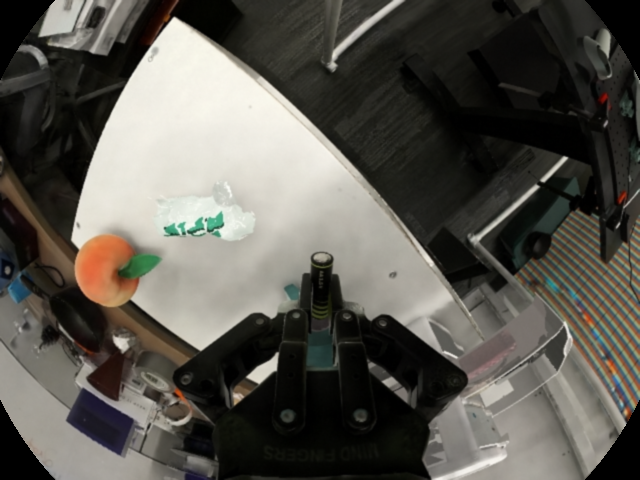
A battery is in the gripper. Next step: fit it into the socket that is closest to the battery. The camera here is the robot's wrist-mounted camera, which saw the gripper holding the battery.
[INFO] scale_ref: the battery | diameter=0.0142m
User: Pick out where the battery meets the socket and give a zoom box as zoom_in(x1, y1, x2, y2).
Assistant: zoom_in(270, 260, 370, 360)
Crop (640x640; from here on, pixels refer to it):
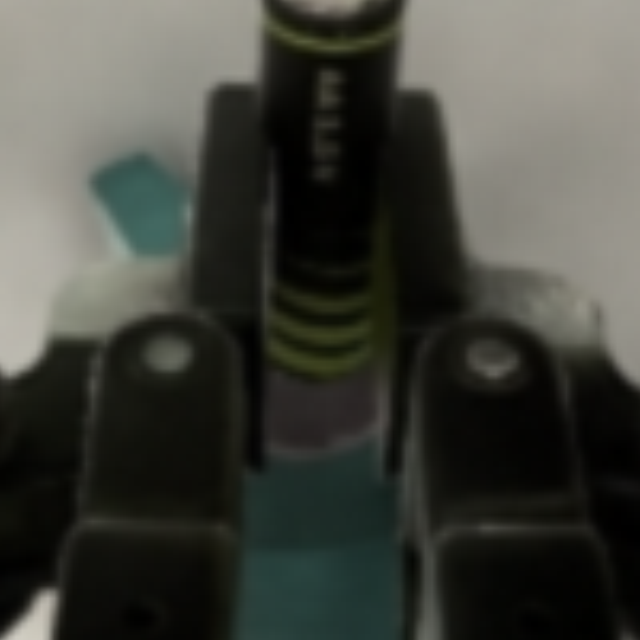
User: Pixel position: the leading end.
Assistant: [311, 347]
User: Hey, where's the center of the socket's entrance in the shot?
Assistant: [317, 393]
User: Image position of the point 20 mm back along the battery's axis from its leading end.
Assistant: [319, 220]
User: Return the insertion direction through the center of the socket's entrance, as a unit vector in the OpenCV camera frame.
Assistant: [0.18, 0.87, 0.45]
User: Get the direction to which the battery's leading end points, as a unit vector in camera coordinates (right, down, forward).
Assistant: [-0.04, 0.86, 0.50]
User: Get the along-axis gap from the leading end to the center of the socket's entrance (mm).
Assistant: 11
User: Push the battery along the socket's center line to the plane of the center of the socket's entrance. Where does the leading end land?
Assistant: [328, 409]
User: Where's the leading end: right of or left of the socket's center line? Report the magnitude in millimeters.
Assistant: 1 mm right
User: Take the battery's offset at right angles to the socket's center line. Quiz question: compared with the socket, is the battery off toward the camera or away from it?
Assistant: Toward it
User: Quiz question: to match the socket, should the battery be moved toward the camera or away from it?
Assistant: Away from it
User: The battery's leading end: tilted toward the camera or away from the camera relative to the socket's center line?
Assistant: Away
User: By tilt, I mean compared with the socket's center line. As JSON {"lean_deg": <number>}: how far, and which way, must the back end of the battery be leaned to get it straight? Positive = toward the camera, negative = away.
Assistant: {"lean_deg": -5}
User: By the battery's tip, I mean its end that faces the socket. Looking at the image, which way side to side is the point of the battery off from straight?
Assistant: Left
